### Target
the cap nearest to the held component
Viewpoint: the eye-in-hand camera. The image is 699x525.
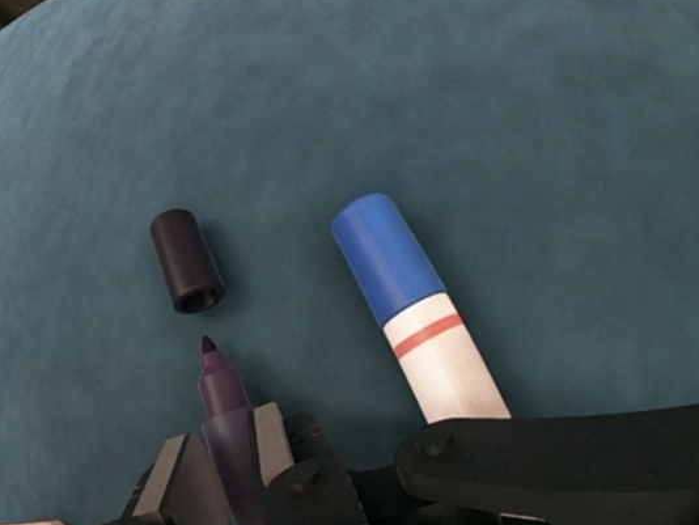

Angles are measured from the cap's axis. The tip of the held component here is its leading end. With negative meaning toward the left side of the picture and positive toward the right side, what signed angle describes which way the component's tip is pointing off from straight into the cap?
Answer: +3°
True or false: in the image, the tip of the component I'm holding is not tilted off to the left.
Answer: True
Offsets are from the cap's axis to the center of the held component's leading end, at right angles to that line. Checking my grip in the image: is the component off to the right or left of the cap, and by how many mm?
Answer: Left, 2.5 mm
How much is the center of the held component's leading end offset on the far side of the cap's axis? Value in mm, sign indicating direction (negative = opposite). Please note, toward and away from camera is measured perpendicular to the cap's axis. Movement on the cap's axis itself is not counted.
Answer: -3.4
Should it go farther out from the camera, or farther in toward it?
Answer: Farther out from the camera, 3.4 mm.
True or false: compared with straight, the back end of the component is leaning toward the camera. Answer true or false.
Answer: true
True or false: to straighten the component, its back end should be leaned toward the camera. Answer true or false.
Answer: false
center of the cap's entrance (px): (200, 300)
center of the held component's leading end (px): (204, 336)
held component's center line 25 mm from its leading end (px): (230, 415)
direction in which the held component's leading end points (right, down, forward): [-0.32, -0.74, 0.59]
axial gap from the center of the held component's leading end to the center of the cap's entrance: 13.4 mm
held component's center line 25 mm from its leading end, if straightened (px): (235, 414)
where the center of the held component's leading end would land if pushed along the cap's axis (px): (190, 298)
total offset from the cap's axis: 4.2 mm
